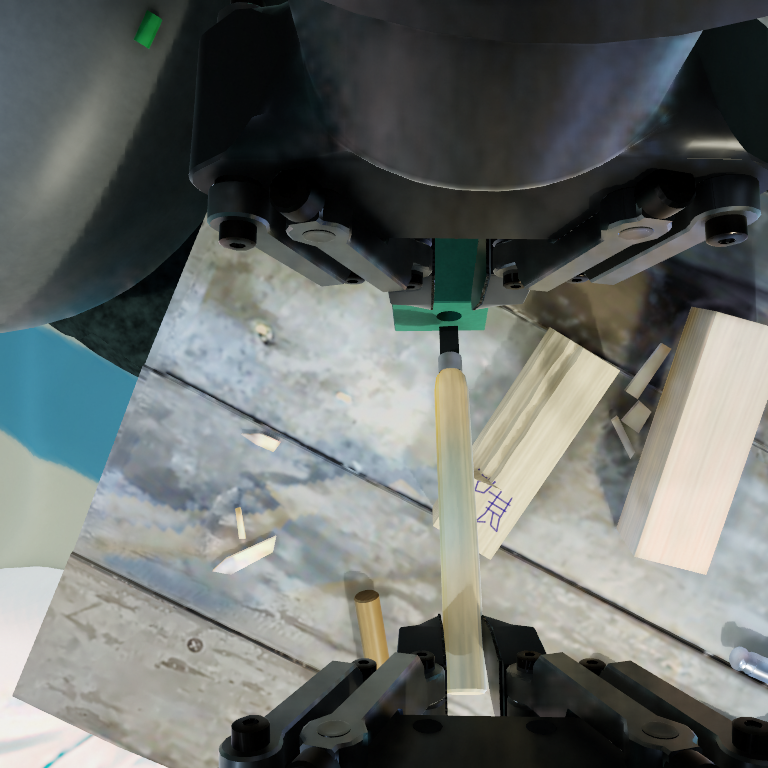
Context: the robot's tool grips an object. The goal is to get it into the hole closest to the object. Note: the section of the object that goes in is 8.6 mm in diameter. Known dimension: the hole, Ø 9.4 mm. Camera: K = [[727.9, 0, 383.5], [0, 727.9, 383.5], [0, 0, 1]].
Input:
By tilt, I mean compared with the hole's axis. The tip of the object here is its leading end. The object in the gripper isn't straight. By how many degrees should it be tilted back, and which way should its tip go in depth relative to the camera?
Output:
8.9°, tip toward the camera
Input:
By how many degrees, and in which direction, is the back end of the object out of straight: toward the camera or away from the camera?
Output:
8.9°, toward the camera
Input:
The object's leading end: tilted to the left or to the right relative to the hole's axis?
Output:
left
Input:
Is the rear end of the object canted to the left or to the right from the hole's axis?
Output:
right
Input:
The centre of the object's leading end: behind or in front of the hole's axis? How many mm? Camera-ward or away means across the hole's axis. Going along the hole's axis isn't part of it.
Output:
4.7 mm behind
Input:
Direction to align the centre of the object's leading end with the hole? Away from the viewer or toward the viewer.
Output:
toward
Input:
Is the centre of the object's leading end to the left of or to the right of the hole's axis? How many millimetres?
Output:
0.3 mm left
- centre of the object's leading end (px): [448, 325]
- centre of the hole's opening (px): [448, 316]
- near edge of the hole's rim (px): [448, 311]
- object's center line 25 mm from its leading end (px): [451, 384]
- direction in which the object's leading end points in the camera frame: [0.00, -0.88, 0.47]
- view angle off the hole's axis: 66.0°
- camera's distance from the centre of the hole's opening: 27.0 cm
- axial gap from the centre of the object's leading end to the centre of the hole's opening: 1.7 mm
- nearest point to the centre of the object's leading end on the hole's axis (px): [449, 320]
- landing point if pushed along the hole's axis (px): [448, 321]
